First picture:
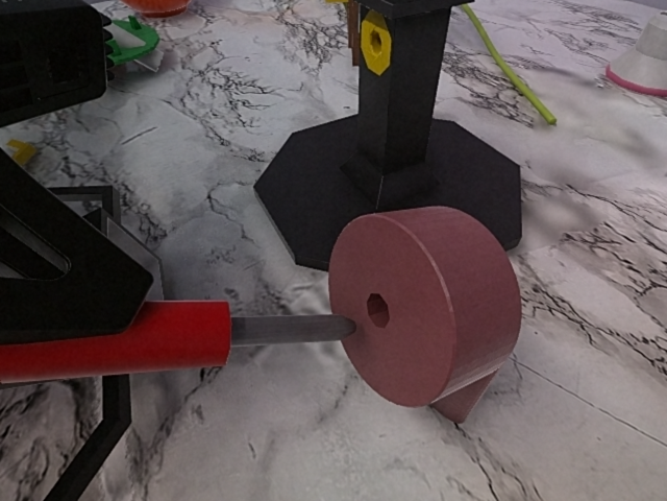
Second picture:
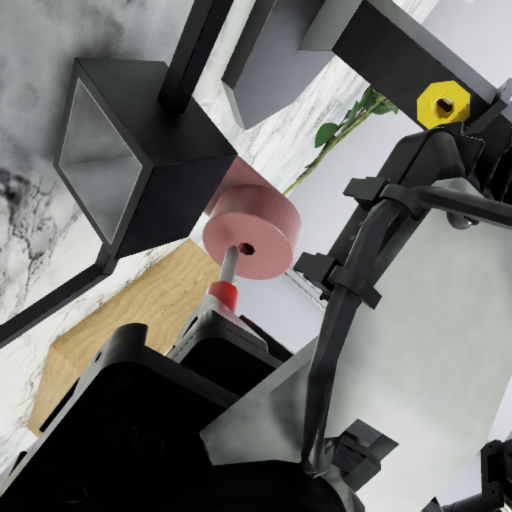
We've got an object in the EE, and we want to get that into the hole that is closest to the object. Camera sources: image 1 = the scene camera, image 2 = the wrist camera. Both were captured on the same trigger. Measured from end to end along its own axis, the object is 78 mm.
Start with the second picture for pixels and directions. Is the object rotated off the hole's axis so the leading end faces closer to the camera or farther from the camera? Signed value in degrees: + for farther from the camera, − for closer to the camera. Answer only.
+11
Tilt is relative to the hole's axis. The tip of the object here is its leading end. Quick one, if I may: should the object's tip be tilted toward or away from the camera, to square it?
Toward
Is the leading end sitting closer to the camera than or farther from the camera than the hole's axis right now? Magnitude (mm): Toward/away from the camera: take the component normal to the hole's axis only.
3 mm closer
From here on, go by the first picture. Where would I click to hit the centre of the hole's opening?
(377, 310)
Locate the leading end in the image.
(354, 326)
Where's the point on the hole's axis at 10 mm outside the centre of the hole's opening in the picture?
(348, 319)
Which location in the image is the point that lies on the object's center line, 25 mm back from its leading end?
(269, 329)
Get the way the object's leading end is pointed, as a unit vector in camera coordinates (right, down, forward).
[0.90, 0.05, 0.43]
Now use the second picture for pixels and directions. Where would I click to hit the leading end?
(234, 247)
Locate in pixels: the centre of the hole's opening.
(246, 249)
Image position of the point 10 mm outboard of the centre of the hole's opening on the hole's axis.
(241, 261)
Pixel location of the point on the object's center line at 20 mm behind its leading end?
(228, 270)
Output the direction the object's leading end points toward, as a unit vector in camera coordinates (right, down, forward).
[0.11, -0.63, 0.77]
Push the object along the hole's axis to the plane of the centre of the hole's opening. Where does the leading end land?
(236, 241)
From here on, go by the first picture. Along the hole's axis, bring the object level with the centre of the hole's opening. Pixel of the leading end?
(367, 322)
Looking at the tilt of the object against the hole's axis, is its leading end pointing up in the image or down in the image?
down
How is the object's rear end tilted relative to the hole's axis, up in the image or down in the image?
up
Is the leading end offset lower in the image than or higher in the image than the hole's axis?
lower
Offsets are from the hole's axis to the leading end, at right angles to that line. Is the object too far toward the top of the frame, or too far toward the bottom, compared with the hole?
Too far toward the bottom
